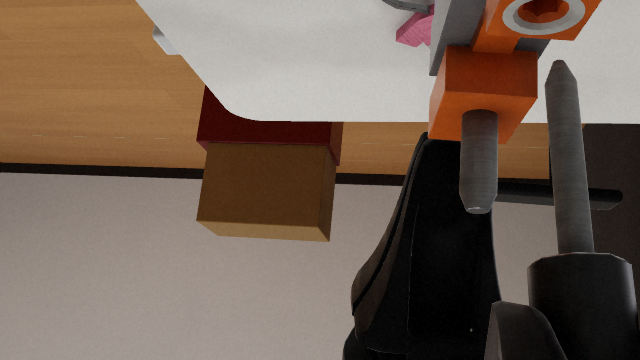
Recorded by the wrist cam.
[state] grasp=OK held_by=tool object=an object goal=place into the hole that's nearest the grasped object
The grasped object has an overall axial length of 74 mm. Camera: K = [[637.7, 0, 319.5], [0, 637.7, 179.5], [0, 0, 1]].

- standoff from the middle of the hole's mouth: 0.006 m
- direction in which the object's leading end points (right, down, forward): [0.04, -0.95, 0.32]
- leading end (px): (558, 61)
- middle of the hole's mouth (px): (542, 14)
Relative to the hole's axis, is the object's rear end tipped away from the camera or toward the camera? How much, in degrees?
0 degrees
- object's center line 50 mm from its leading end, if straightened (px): (562, 317)
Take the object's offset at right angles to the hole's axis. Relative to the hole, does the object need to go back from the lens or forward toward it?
Forward toward the lens, 7 mm.
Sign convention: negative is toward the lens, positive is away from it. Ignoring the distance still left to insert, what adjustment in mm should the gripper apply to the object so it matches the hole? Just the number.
-7
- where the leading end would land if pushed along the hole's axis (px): (558, 33)
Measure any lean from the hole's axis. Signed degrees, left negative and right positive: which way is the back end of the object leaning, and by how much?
+4°
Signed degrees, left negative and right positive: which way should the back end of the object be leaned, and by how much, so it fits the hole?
-4°
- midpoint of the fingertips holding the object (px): (576, 348)
